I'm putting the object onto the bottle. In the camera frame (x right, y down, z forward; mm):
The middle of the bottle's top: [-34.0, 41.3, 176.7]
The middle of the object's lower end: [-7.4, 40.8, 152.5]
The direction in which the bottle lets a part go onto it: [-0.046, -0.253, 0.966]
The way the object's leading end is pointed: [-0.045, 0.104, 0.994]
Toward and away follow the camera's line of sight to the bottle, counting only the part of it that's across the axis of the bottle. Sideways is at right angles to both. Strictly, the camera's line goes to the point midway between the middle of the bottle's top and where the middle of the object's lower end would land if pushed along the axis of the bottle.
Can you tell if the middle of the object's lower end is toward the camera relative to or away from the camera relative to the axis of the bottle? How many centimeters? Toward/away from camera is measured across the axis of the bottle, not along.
1.08 cm toward
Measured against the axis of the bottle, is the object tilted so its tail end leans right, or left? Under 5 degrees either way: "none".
none
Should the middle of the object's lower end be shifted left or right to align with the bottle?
Left
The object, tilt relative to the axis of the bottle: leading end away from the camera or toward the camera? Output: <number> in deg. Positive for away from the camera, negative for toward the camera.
+20
